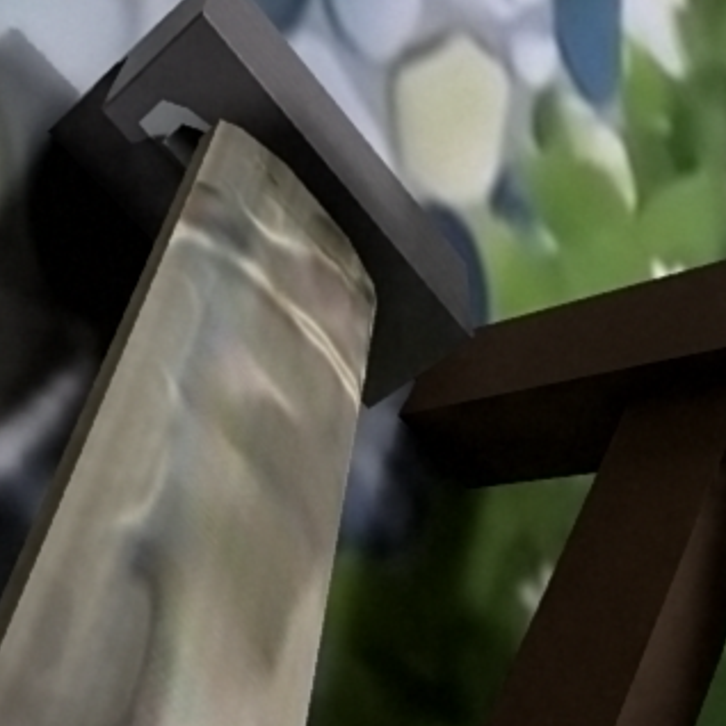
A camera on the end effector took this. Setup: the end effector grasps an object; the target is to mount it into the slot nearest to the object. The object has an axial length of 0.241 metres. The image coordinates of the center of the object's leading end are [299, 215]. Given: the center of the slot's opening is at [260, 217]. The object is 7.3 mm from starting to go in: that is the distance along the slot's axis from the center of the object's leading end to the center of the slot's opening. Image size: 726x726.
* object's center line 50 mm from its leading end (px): [262, 347]
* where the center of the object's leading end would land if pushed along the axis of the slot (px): [301, 201]
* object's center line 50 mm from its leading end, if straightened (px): [282, 334]

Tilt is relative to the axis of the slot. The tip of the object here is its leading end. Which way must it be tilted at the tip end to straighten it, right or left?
left

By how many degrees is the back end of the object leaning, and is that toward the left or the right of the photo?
3°, toward the left.

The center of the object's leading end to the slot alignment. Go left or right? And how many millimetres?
left, 7 mm

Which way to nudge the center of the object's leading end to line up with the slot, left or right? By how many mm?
left, 7 mm

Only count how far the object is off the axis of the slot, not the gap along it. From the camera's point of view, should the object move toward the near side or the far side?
Toward the far side.

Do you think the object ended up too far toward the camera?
Yes

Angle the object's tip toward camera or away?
away
